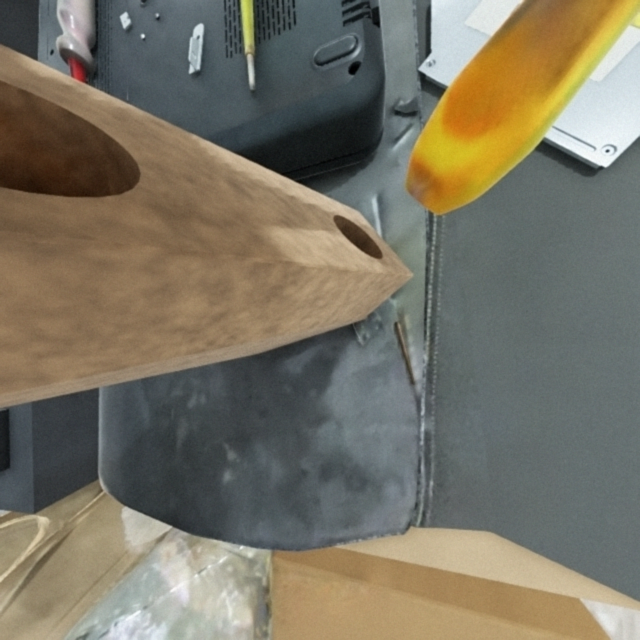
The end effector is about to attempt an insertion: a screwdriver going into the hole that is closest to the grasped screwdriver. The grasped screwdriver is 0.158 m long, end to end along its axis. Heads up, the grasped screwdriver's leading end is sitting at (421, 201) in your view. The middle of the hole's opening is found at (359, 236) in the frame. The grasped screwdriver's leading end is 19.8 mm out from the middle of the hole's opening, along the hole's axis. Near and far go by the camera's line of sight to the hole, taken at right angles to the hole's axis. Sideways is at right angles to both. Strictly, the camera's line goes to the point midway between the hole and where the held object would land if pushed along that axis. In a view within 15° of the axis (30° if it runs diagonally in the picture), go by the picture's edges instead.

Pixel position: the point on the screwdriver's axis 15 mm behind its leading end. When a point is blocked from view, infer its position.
(477, 134)
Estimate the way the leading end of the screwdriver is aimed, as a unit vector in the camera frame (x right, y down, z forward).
[-0.46, 0.55, 0.69]
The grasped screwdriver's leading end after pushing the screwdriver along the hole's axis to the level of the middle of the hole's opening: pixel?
(370, 258)
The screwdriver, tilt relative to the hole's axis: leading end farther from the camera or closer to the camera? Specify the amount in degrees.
6 deg farther
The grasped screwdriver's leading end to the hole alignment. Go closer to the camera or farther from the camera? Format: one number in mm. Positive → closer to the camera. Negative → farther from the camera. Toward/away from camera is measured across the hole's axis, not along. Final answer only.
-10.5
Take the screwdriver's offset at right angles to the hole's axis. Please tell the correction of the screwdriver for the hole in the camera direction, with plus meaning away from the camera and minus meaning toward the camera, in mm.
+10.5 mm
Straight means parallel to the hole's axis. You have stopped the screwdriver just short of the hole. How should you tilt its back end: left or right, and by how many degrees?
Right, 3°
